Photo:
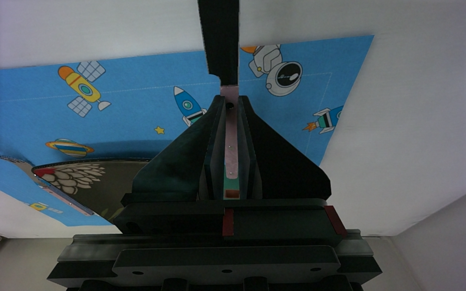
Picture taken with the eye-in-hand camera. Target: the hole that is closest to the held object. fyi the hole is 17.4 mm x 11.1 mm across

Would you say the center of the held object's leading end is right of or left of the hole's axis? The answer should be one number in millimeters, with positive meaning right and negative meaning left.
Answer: 1
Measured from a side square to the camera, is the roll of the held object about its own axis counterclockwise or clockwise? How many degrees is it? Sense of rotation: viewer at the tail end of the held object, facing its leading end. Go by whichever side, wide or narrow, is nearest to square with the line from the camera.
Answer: 3.8° clockwise
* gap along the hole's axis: 29 mm
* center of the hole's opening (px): (232, 193)
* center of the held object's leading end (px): (232, 176)
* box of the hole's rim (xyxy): [225, 189, 239, 198]
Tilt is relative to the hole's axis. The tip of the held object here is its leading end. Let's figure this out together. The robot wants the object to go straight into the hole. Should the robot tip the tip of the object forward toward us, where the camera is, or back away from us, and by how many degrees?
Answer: Forward toward us, 8.0 degrees.
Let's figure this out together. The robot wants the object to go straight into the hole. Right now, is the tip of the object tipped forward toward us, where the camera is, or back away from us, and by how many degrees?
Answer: Back away from us, 8.0 degrees.
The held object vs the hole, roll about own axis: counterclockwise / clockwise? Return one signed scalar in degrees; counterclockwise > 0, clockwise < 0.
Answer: 1.0
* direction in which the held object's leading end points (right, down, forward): [0.01, 0.63, 0.78]
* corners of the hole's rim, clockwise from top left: (225, 189), (239, 190), (239, 198), (225, 197)
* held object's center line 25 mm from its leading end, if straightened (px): (231, 162)
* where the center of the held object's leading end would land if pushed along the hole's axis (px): (232, 190)
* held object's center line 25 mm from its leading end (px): (231, 165)
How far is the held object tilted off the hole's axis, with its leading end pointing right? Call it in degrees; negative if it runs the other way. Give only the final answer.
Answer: -0.1
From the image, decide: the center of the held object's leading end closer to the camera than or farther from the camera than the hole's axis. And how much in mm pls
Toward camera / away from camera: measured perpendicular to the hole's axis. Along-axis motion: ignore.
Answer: 5 mm farther
